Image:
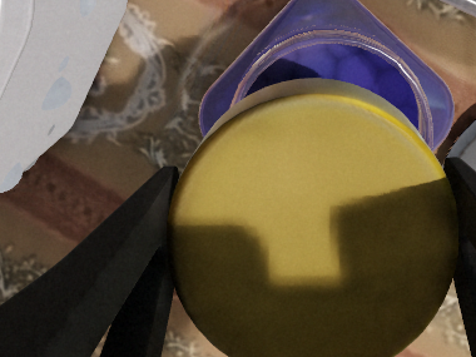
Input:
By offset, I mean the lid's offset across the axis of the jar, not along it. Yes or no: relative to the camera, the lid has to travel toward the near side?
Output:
Yes
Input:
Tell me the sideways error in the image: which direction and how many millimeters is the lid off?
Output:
Left, 5 mm
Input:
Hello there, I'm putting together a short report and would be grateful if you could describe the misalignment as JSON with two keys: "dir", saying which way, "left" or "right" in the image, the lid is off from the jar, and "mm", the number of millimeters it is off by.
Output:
{"dir": "left", "mm": 5}
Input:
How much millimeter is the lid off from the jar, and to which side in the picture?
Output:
5 mm to the left
